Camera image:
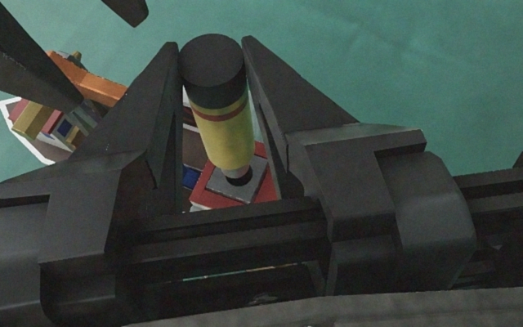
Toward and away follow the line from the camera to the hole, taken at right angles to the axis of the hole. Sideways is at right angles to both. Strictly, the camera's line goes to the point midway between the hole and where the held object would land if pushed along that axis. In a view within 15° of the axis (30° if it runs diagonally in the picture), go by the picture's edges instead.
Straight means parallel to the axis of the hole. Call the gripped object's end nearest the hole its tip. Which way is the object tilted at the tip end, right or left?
Left

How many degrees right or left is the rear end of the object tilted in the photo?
5° right.

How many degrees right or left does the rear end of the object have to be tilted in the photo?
5° left.

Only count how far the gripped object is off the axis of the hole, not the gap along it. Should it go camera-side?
No.

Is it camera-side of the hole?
Yes.
